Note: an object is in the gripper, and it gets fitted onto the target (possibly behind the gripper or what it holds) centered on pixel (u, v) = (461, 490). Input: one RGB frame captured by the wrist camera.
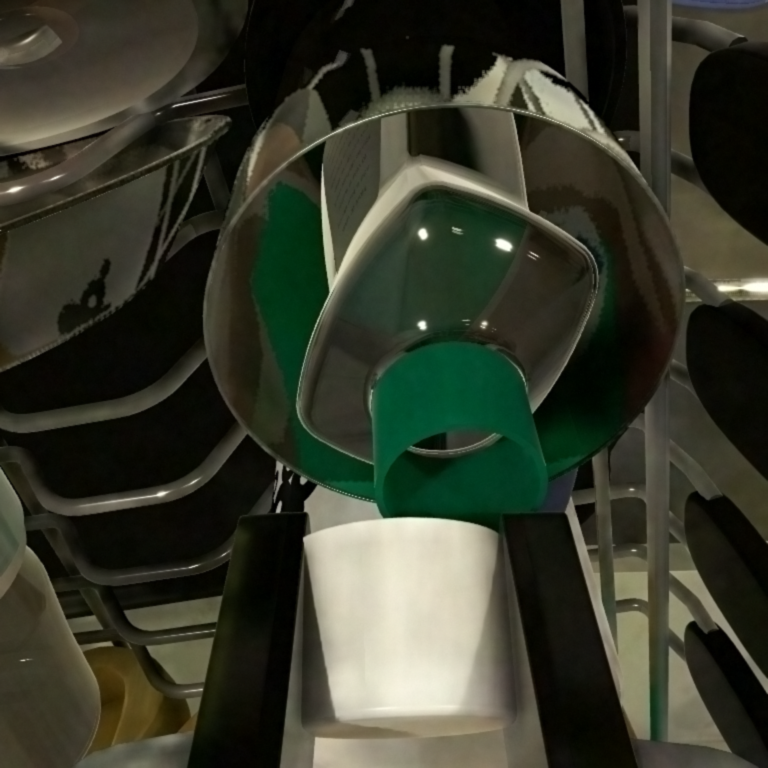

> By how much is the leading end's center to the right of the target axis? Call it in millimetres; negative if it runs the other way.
-7.7
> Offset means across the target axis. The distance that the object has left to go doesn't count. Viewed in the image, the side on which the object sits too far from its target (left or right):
Left
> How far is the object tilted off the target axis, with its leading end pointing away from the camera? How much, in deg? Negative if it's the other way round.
-26
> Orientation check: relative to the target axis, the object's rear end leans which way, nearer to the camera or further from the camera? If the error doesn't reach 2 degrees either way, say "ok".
further
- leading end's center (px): [397, 550]
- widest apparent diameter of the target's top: 174 px
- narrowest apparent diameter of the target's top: 124 px
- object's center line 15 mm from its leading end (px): [404, 696]
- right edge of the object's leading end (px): [506, 544]
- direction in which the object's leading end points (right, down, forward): [-0.04, -0.89, 0.45]
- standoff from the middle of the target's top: 8.7 mm
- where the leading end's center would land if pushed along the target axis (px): [394, 493]
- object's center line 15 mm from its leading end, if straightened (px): [404, 670]
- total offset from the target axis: 7.7 mm
